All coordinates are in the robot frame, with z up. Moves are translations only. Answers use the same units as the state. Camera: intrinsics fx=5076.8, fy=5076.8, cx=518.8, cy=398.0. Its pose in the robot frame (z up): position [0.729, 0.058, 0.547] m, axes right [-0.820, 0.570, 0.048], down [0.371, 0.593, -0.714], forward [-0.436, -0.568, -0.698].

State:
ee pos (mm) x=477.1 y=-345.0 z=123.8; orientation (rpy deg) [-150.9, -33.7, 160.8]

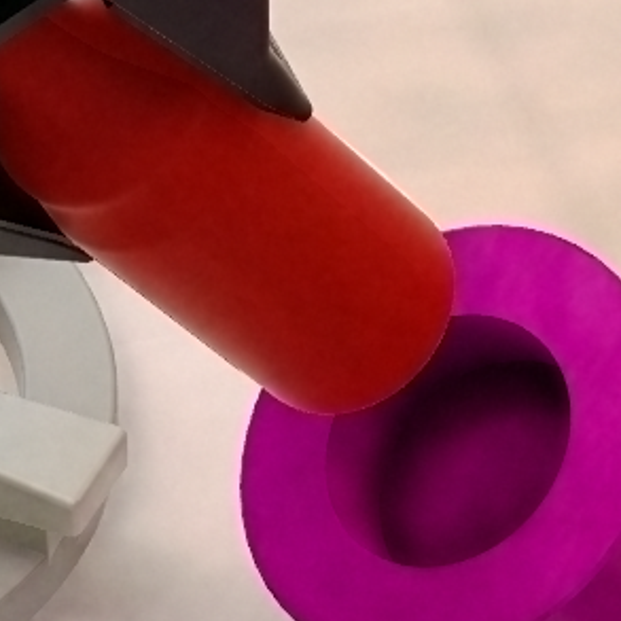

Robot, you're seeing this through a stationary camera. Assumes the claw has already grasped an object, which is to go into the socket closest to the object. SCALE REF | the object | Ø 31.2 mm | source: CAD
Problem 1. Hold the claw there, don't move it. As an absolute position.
x=477.1 y=-345.0 z=123.8

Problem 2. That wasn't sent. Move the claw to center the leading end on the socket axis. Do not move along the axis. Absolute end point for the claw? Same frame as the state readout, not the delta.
x=480.6 y=-333.3 z=121.4
